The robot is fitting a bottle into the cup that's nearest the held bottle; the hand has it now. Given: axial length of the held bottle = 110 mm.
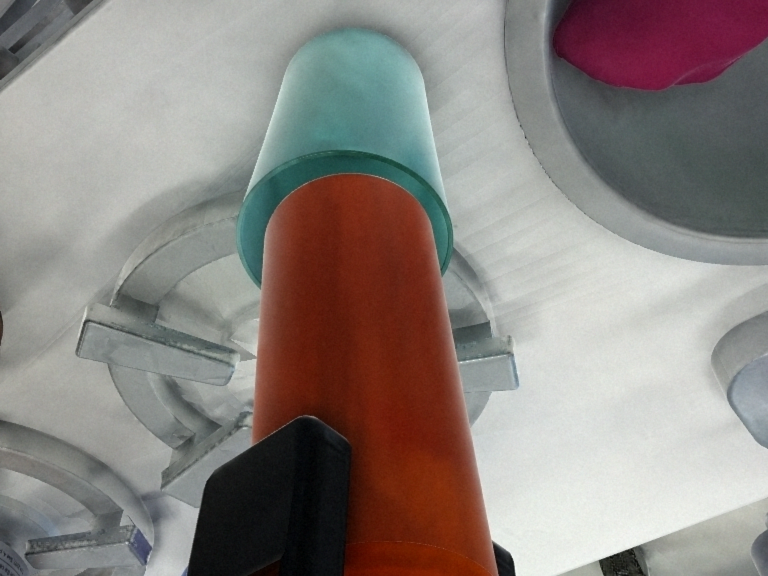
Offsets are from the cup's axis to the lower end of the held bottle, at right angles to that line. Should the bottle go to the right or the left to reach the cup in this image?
The left
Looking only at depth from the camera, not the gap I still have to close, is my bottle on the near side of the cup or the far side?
It's on the near side.
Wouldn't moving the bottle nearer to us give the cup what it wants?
No
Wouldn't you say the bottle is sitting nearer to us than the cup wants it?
Yes
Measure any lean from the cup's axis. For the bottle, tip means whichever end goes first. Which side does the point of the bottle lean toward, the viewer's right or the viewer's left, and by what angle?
The viewer's left, 4°
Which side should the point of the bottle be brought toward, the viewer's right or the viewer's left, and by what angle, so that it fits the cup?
The viewer's right, 4°
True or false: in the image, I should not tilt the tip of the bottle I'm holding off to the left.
True
